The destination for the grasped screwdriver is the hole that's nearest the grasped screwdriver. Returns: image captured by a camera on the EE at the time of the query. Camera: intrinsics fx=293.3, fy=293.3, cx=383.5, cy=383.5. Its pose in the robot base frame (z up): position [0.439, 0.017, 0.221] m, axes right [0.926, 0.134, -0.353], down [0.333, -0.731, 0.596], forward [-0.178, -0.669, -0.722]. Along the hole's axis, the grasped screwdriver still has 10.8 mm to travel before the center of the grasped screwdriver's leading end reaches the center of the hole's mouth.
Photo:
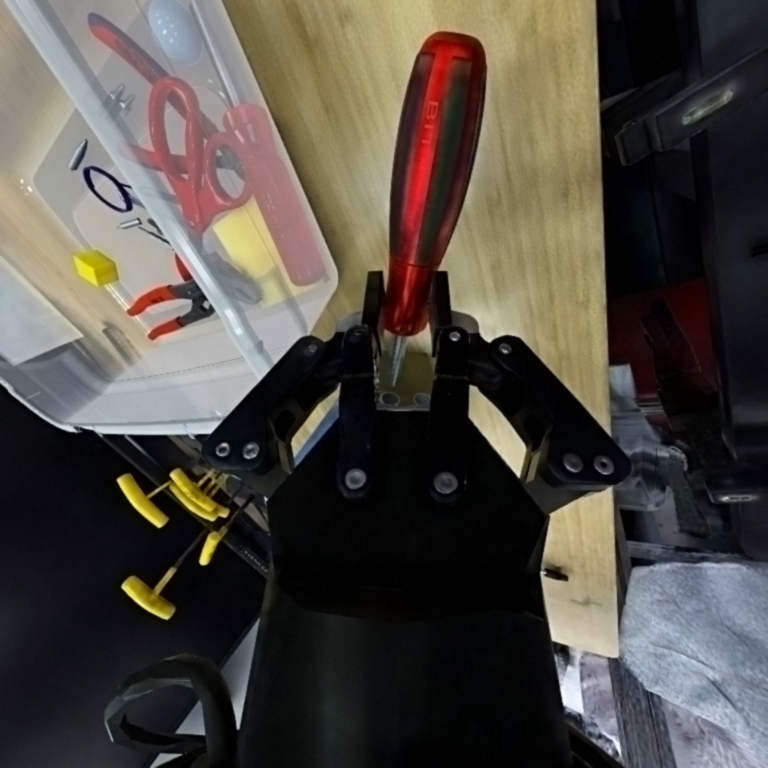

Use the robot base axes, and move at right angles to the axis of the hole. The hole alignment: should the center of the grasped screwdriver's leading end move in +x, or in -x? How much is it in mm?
+x, 3.0 mm
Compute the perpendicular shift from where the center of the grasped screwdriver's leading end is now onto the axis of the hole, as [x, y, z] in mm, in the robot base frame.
[3.0, 0.0, 6.0]
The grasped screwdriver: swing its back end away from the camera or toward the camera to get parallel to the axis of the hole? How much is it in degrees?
away, 4°
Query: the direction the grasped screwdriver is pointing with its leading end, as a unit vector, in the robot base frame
[-0.01, -1.00, -0.08]
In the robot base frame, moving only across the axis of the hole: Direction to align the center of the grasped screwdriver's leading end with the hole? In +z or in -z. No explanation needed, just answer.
+z
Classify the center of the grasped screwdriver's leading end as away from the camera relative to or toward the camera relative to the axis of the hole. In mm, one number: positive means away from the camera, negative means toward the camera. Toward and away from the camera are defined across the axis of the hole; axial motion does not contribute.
6.5
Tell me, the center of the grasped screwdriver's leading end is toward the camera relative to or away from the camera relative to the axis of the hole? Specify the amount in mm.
away, 6.5 mm
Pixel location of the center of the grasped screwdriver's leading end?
[391, 381]
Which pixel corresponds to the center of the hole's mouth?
[390, 399]
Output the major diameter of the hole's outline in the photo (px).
17 px
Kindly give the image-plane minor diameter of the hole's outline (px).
12 px
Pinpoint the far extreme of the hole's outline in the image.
[391, 393]
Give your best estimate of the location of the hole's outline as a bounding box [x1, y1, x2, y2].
[381, 393, 398, 405]
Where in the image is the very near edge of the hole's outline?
[388, 405]
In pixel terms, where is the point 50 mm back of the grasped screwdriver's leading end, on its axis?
[402, 324]
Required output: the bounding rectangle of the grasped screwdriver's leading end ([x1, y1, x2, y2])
[384, 376, 398, 387]
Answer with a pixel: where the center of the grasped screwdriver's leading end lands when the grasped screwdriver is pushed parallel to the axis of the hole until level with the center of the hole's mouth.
[389, 392]
